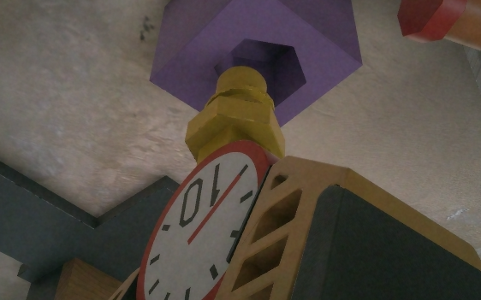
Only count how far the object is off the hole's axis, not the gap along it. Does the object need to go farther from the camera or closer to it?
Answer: Farther from the camera, by 3 mm.

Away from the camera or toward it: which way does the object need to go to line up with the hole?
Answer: away

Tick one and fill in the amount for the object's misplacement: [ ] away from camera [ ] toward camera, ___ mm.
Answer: Toward camera, 3 mm

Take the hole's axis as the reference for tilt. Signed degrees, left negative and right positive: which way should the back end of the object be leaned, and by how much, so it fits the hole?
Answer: +2.4°

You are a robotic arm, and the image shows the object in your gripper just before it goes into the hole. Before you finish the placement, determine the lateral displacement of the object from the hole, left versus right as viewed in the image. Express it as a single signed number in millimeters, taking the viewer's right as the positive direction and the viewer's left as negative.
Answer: -6 mm
